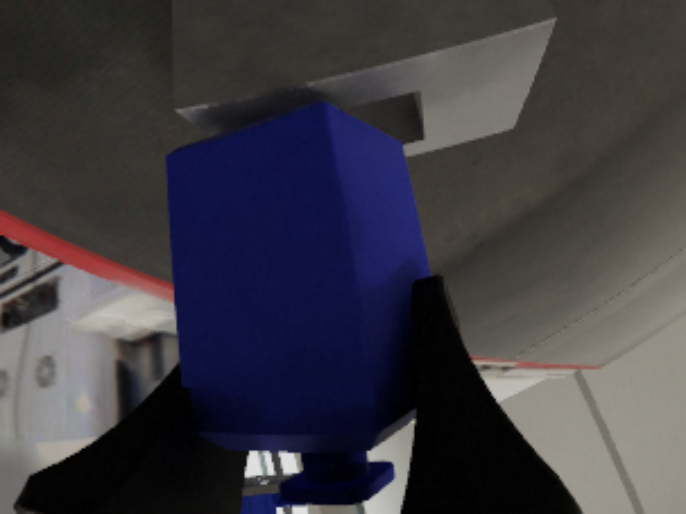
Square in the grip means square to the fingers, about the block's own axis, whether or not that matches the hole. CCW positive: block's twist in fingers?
+9°
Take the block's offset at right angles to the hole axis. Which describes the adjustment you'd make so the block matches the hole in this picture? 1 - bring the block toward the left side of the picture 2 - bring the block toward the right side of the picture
2
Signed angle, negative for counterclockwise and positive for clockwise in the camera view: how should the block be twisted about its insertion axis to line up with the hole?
18°
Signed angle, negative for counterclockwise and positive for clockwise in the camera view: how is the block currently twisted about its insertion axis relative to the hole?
-18°
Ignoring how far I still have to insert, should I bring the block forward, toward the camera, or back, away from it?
I should bring it back.
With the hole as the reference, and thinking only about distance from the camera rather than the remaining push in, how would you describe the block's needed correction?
Further from the camera
